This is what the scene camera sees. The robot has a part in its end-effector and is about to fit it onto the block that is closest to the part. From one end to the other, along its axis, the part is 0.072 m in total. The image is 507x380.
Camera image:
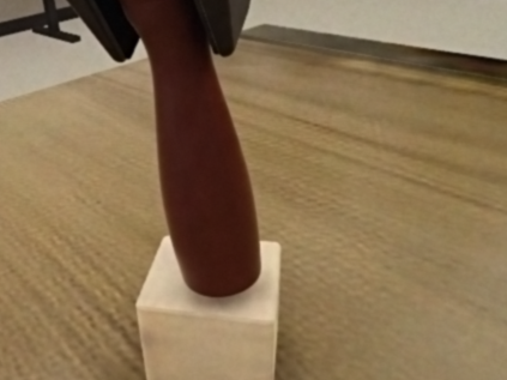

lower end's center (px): [221, 273]
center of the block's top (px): [211, 271]
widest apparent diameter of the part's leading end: 79 px
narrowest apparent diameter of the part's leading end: 49 px
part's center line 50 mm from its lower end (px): [184, 48]
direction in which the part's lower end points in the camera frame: [0.22, 0.82, 0.53]
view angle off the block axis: 52 degrees
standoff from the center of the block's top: 3 mm
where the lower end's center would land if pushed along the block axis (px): [222, 283]
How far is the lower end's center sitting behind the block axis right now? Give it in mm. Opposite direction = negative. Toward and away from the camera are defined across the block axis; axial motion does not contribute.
-5
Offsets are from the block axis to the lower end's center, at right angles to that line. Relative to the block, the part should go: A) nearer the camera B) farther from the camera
B
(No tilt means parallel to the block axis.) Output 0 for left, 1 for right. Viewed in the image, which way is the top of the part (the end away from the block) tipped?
0
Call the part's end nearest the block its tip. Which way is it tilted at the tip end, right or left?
right
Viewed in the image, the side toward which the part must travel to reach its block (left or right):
Left
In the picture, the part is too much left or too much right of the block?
Too much right
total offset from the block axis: 5 mm
